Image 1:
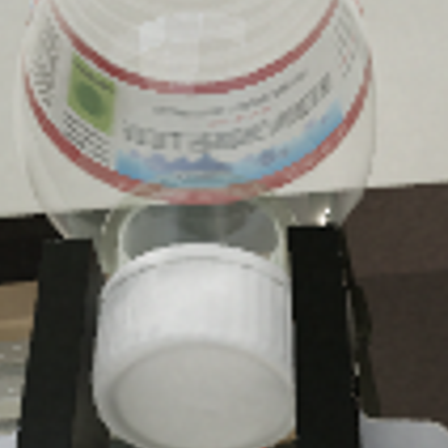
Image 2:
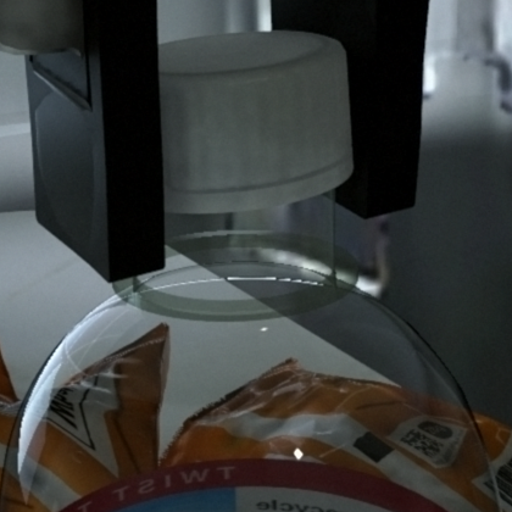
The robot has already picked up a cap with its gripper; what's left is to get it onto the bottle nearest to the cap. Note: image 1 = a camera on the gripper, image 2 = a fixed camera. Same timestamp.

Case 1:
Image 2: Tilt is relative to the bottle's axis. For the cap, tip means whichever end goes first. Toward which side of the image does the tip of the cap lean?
Right
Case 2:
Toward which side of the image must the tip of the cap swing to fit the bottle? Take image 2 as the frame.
Left
